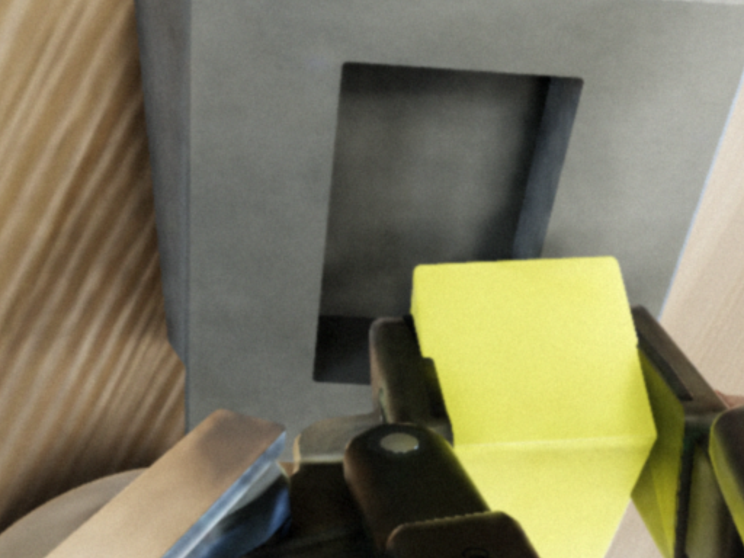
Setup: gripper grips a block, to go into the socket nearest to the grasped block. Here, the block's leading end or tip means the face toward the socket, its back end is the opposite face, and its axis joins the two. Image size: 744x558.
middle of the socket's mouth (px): [433, 245]
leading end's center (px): [494, 365]
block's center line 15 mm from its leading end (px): [508, 449]
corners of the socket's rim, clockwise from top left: [342, 61], [585, 77], [506, 393], [310, 382]
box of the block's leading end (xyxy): [399, 252, 616, 453]
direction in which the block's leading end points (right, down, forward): [-0.04, -0.78, 0.62]
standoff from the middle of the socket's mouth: 0.88 cm
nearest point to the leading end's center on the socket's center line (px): [437, 282]
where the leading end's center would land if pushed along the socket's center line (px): [488, 328]

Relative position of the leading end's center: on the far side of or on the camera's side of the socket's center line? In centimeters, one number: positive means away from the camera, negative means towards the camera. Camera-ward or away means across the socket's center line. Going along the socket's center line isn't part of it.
1.95

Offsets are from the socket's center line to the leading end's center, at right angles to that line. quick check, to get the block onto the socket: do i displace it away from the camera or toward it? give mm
toward the camera, 19.5 mm

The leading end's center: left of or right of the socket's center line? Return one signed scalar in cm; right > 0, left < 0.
0.70

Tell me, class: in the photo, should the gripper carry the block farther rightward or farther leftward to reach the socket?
It should carry it farther leftward.

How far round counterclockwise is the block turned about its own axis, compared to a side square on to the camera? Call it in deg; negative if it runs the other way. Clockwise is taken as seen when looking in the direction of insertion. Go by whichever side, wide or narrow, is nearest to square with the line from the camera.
-10

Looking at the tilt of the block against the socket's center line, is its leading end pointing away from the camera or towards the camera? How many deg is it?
14° towards

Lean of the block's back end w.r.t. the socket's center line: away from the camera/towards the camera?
away

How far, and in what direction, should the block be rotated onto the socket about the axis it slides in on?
6 degrees clockwise

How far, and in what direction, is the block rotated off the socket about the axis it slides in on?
6 degrees counterclockwise
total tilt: 14°
